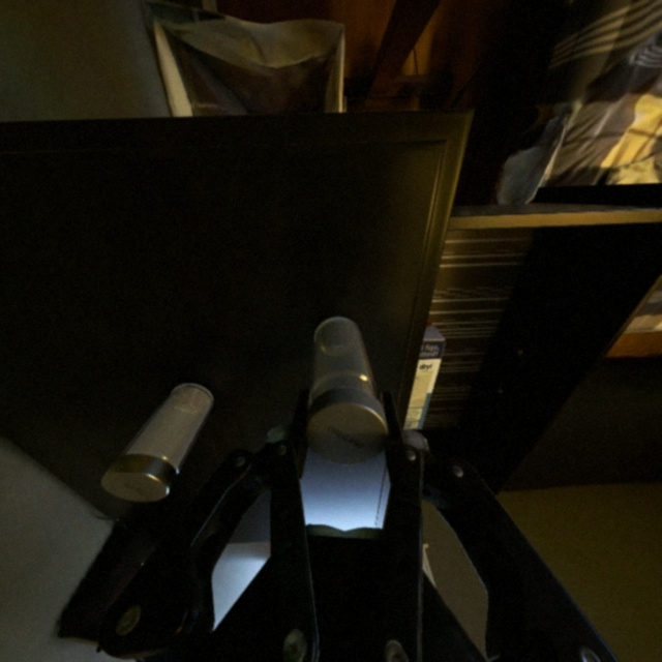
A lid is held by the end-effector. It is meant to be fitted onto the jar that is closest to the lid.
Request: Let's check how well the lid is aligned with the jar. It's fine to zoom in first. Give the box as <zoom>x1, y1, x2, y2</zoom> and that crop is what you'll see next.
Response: <zoom>280, 340, 420, 480</zoom>
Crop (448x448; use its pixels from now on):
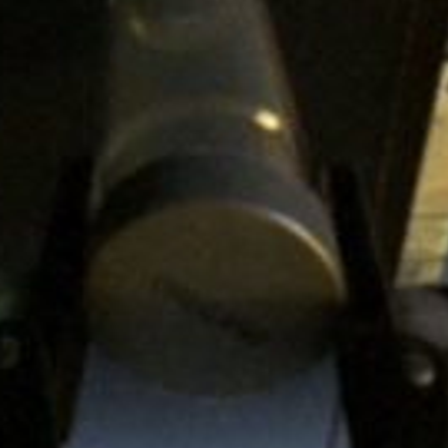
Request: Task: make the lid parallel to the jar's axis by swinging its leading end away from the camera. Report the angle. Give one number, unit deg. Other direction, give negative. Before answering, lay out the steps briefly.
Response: If it were straight, the lid would be seen about 52° from end-on
It's seen about 44° from end-on
Its rear end leans 52 - 44 = 8° toward the camera, so its leading end points away from the camera
Final answer: -8
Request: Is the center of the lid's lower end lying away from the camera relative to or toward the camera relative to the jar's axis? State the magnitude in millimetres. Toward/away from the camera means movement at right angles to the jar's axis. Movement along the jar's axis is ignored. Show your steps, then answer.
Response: Leading end at [210, 249], jar at [203, 186]
Gap along the axis ≈ 14.6 mm
Pushed straight on, it lands at [203, 187]
Its miss has a component of 1.0 px away from the camera
Scale that way ≈ 3.49 px/mm
Offset = 1.0 / 3.49 = 0.3 mm
Final answer: 0.3 mm away
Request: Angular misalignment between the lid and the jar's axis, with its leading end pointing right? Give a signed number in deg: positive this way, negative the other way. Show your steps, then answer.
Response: Leading end at [210, 249]
10 mm back along its center line: [210, 292]
If it were straight, that would be at [215, 298]
The difference has a component of 4.6 px left
At about 5.86 px/mm, that's 4.6 / 5.86 = 0.8 mm
Its rear end leans asin(0.8 / 10) = 5° that way, so its leading end points right
Final answer: +5
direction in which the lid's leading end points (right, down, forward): [0.06, -0.38, 0.92]
